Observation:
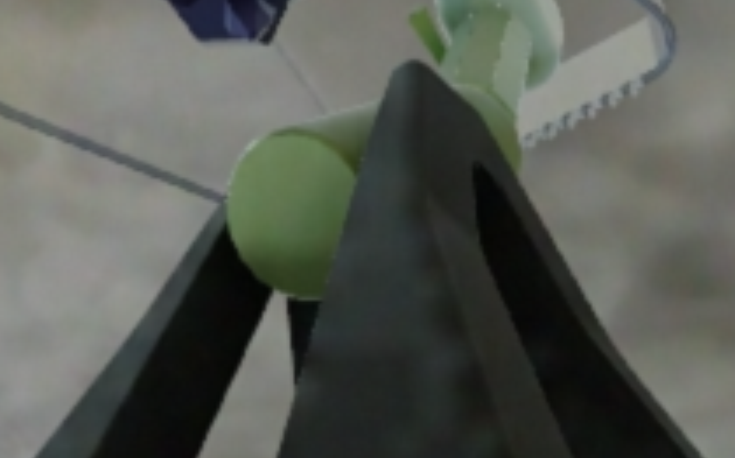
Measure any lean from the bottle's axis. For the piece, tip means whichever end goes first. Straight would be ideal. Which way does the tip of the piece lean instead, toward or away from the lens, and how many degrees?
Away from the lens, 11°
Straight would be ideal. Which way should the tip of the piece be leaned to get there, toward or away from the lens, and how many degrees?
Toward the lens, 11°
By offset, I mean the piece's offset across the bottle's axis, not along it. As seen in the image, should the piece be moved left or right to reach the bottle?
Right
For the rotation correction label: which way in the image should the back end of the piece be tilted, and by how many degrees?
Right, 17°
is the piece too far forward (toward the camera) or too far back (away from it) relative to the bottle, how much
too far forward, 2 mm
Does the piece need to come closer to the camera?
No.
